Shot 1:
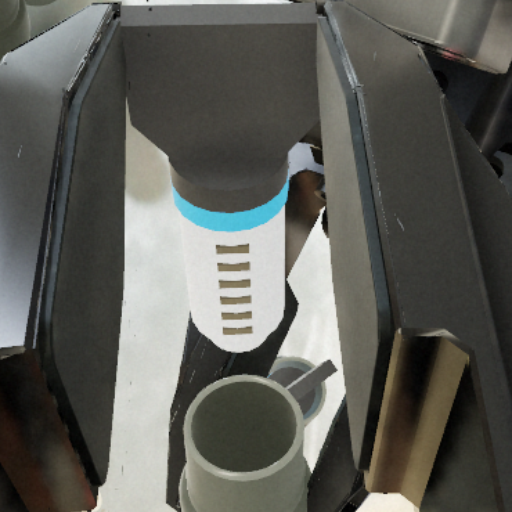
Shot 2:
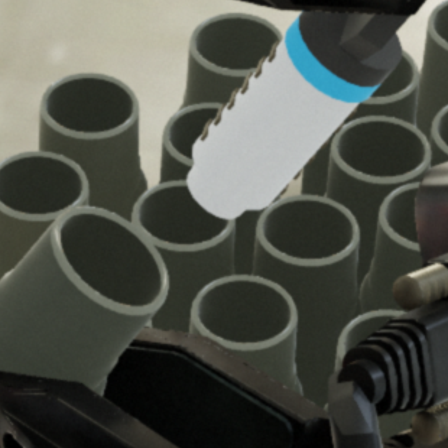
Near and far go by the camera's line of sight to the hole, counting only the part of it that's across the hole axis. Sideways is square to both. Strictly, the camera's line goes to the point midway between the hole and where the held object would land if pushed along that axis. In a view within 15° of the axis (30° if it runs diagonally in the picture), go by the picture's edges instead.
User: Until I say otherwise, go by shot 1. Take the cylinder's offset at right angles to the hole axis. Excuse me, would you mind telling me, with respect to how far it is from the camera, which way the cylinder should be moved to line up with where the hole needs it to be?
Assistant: Nearer the camera
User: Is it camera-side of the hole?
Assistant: No.
